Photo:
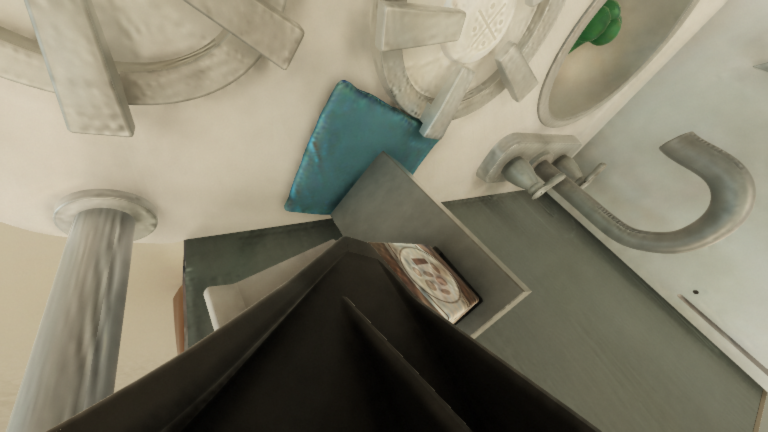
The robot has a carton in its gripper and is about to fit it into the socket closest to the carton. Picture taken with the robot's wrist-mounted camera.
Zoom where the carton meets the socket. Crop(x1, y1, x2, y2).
crop(360, 200, 550, 390)
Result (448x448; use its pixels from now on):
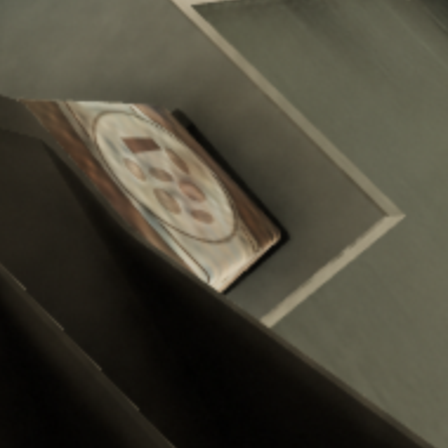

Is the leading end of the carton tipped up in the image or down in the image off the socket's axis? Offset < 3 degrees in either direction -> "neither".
Up

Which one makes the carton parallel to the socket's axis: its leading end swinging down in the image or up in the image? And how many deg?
Down, 7.0 degrees
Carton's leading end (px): [161, 221]
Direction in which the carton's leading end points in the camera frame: [0.56, 0.11, 0.82]
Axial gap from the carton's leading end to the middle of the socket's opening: 6.5 mm
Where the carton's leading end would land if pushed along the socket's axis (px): [173, 220]
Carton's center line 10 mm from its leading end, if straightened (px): [140, 221]
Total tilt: 7.1 degrees
